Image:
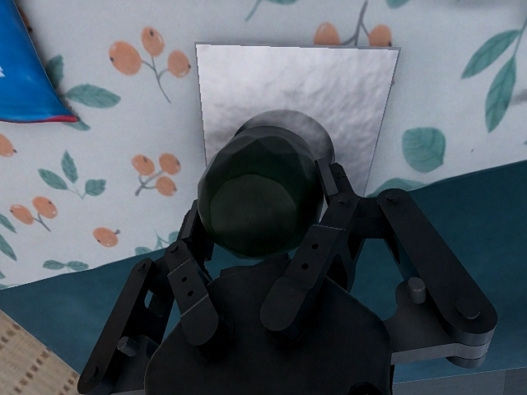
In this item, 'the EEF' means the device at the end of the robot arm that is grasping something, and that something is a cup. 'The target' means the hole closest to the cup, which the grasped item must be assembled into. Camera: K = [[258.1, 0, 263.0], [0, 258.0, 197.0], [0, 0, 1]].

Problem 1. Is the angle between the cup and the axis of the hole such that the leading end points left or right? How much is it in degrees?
4° right
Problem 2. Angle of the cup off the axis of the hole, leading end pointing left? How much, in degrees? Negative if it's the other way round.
-4
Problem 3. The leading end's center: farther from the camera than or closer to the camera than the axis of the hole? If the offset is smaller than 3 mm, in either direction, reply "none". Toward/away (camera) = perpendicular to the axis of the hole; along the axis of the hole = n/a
farther
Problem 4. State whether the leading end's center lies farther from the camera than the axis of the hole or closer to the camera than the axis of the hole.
farther
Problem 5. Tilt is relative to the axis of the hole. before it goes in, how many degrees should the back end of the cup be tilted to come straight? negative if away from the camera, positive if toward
-10°
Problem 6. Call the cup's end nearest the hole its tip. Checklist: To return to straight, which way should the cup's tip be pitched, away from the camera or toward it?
The tip should be pitched 10° toward the camera.
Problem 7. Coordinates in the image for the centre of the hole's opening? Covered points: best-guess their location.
(280, 164)
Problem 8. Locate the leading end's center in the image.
(267, 179)
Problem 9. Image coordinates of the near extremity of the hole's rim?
(282, 108)
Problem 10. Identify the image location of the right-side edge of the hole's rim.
(334, 165)
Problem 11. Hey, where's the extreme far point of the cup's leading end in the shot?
(265, 227)
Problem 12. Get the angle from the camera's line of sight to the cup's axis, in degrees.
17
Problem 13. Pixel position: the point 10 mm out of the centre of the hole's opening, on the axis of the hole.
(280, 169)
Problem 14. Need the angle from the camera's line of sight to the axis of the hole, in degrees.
22
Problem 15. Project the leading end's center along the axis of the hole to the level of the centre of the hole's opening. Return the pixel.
(267, 174)
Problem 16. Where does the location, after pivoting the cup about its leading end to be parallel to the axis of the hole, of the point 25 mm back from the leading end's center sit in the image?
(265, 196)
